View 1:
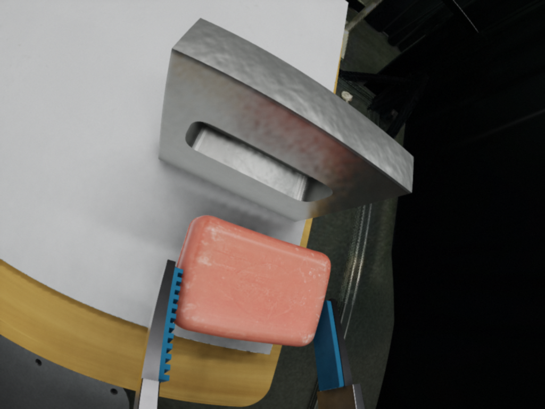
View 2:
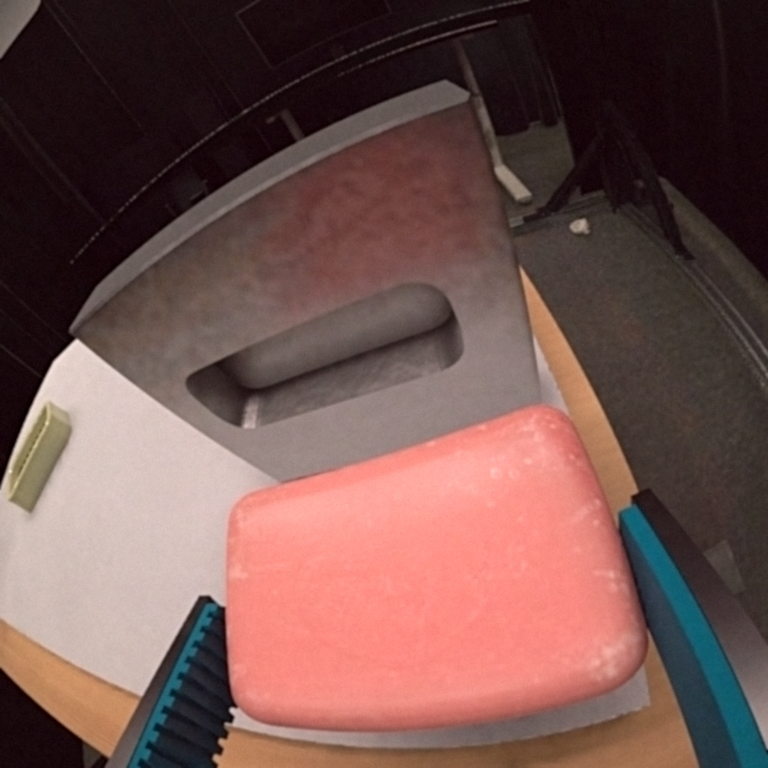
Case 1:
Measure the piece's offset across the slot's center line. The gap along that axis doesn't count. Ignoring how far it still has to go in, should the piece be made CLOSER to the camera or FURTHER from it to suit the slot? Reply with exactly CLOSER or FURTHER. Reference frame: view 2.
FURTHER
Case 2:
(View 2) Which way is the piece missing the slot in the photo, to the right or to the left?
It's missing it to the right.
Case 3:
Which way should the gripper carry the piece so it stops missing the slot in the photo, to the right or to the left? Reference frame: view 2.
It should carry it to the left.
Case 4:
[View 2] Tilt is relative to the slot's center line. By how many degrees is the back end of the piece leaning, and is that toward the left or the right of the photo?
4°, toward the right.
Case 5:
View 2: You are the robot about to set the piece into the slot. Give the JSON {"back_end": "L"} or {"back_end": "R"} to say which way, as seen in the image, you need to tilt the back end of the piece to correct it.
{"back_end": "L"}
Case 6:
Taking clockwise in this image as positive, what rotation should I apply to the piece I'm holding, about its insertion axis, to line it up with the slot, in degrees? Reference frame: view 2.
-2°
